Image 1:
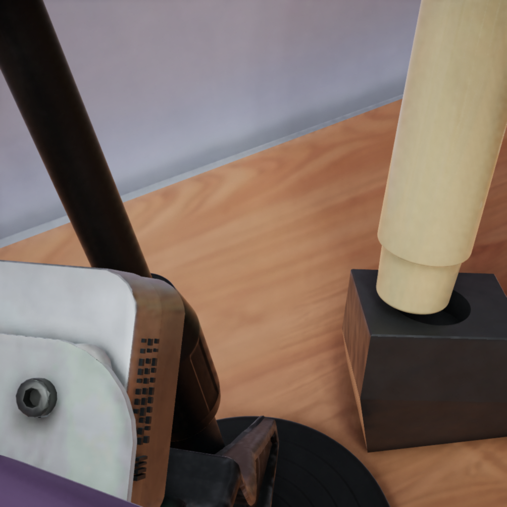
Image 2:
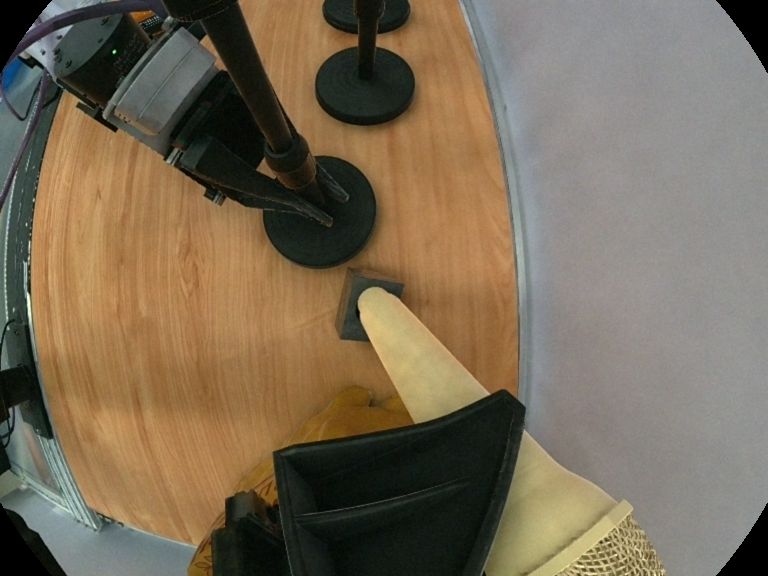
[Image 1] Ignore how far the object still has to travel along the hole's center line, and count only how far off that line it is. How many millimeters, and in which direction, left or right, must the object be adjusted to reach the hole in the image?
6.7 mm, right

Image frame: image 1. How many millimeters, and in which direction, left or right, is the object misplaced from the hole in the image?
6.7 mm, left

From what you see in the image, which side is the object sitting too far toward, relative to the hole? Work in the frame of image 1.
The left

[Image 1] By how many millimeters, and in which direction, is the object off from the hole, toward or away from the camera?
4.7 mm toward the camera

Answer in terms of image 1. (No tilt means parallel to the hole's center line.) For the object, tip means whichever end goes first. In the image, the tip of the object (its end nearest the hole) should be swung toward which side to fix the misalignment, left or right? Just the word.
right
